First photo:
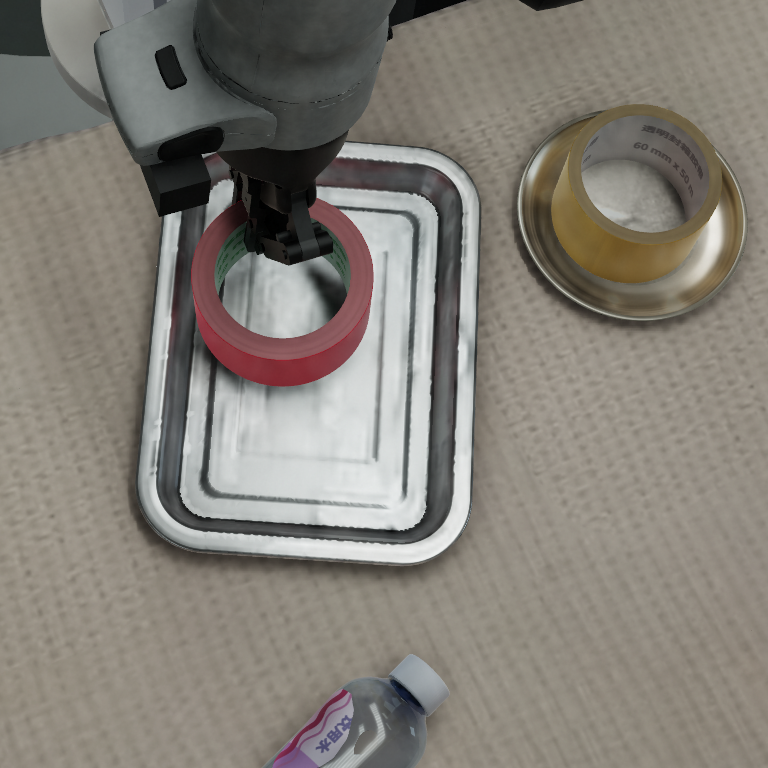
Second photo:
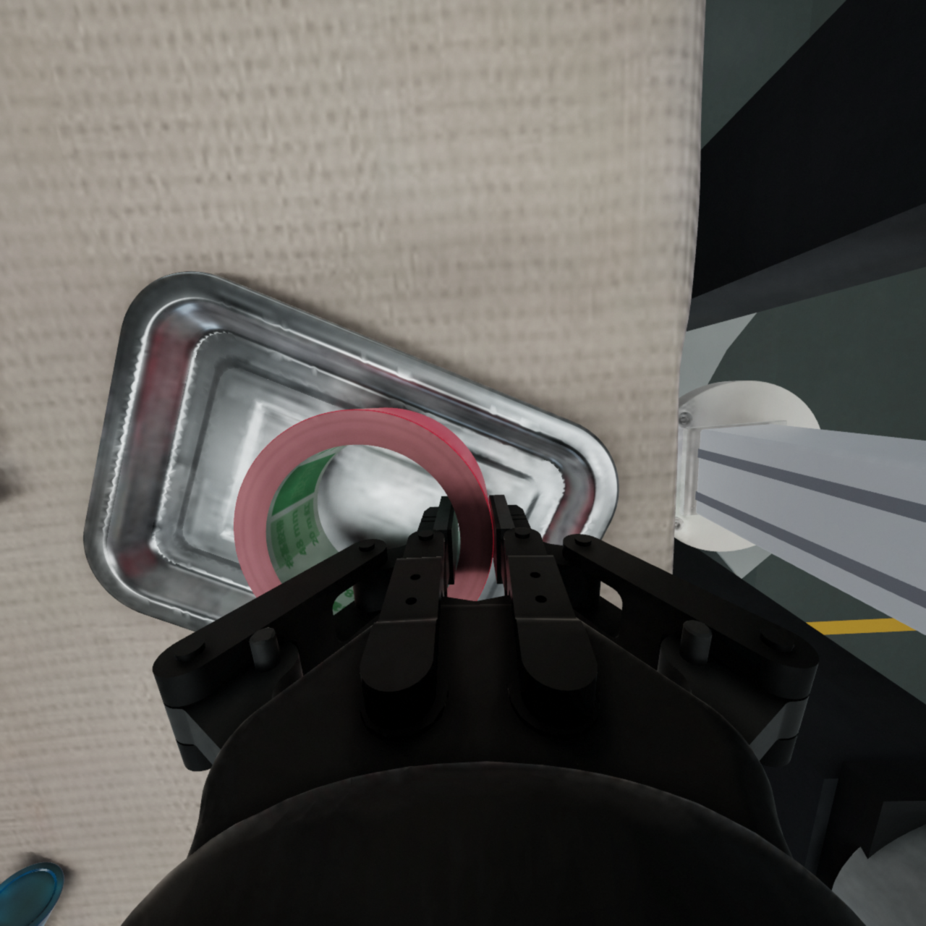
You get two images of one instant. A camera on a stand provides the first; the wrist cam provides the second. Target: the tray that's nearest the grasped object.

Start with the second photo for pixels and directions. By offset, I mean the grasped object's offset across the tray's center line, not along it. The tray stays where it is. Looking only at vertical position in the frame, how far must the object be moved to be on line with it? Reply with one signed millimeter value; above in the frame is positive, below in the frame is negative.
-11.2 mm
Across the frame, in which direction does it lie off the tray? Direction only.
right
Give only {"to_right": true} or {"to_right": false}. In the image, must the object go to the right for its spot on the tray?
{"to_right": false}
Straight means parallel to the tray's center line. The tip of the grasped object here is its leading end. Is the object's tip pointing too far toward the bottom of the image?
Yes
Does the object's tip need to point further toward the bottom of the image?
No
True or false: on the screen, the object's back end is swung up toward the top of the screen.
True
